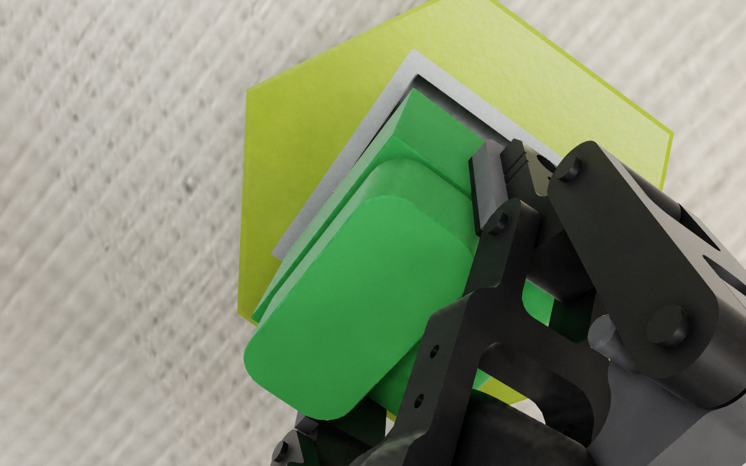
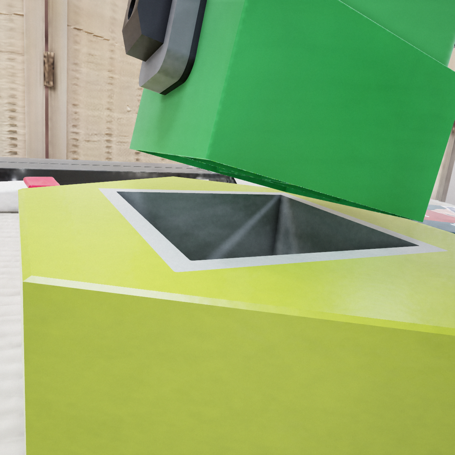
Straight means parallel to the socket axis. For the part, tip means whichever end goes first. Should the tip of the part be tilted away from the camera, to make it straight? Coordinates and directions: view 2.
Yes

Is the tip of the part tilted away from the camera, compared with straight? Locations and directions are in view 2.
No

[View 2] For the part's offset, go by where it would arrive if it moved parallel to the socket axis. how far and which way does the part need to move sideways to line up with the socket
1.1 mm left

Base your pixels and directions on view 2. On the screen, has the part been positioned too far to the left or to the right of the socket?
It has been positioned too far to the right.

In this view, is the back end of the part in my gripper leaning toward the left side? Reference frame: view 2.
No

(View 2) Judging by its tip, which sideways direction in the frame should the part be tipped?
Right
